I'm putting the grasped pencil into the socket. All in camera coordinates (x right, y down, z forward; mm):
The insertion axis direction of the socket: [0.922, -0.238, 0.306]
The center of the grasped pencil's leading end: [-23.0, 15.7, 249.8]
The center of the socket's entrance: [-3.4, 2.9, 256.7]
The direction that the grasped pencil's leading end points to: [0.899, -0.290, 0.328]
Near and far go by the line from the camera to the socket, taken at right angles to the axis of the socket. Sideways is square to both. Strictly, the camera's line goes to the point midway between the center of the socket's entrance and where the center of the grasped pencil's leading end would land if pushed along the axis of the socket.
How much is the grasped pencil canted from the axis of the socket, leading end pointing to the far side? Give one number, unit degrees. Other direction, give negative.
1
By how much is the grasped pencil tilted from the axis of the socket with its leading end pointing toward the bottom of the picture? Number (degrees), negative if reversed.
-3
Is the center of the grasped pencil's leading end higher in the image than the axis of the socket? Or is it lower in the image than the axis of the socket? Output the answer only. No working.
Lower
